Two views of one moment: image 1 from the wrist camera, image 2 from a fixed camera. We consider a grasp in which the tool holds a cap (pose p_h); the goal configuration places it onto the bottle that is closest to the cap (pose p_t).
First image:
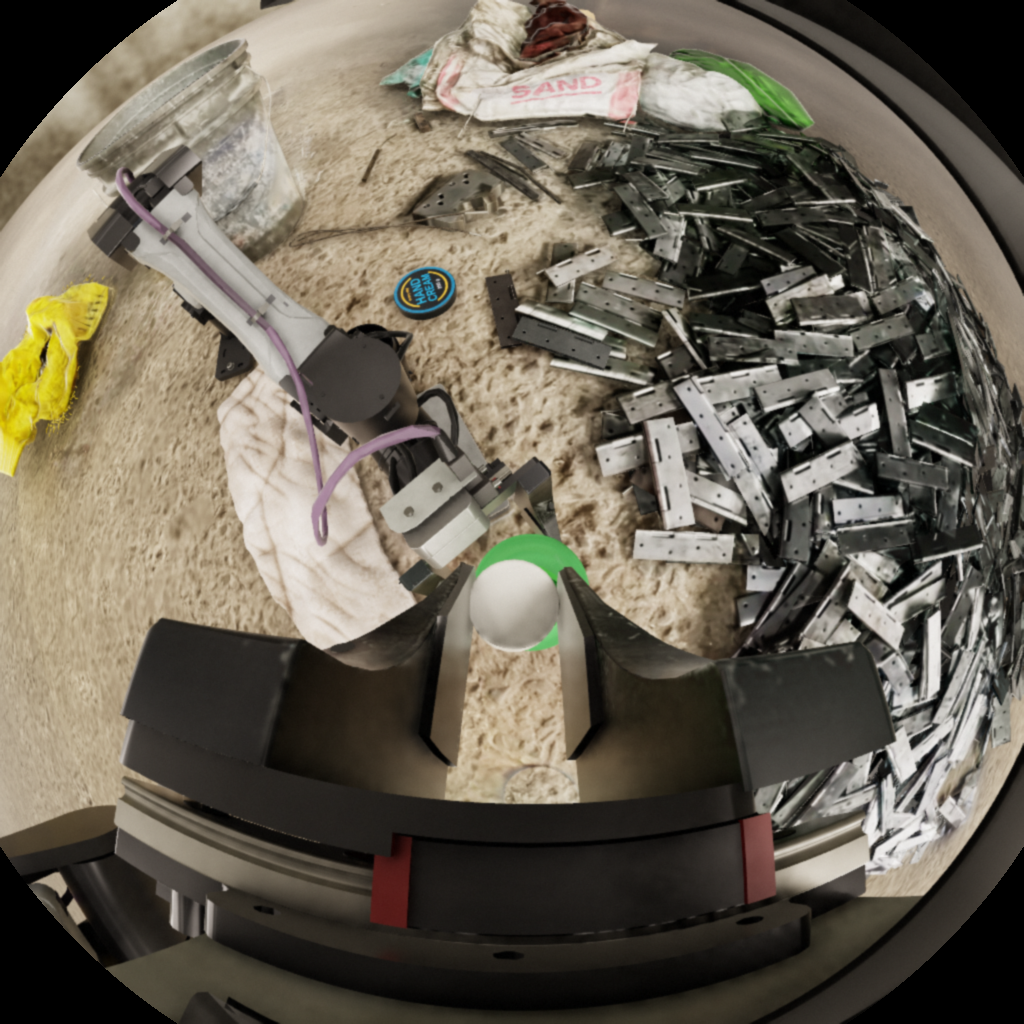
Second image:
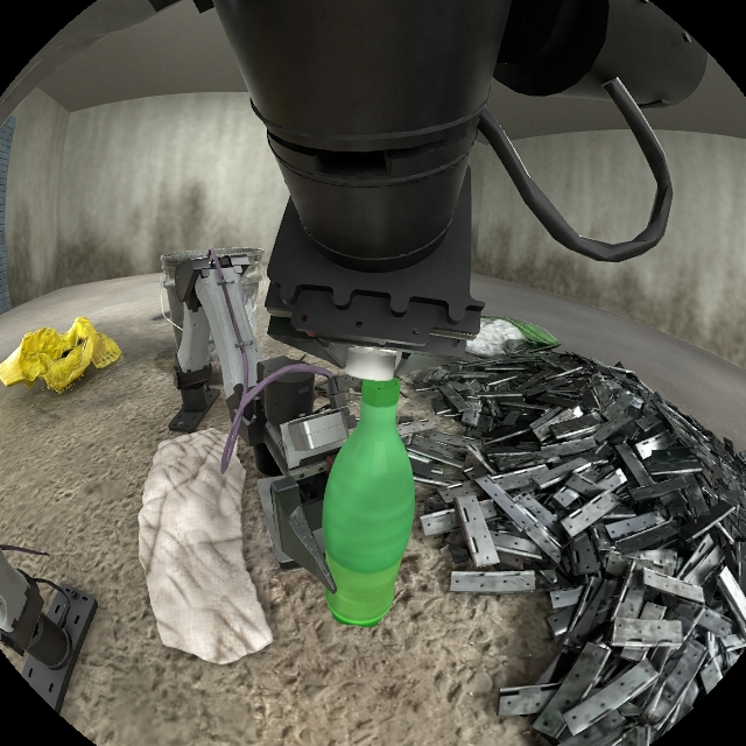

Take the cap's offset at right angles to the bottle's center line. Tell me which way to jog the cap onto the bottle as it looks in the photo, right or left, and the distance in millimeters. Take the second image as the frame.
Right, 8 millimeters

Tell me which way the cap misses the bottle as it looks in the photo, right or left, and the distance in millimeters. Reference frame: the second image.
Left, 8 millimeters

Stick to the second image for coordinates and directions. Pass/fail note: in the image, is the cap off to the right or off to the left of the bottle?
Off to the left

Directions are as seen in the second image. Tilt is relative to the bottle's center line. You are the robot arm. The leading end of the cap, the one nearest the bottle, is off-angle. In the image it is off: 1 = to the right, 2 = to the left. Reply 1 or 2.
2

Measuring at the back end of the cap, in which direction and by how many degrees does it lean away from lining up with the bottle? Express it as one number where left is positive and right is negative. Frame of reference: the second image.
-4°

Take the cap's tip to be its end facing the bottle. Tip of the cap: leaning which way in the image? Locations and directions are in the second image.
Left

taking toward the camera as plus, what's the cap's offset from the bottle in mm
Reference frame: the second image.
+4 mm

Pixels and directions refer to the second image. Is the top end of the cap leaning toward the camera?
No
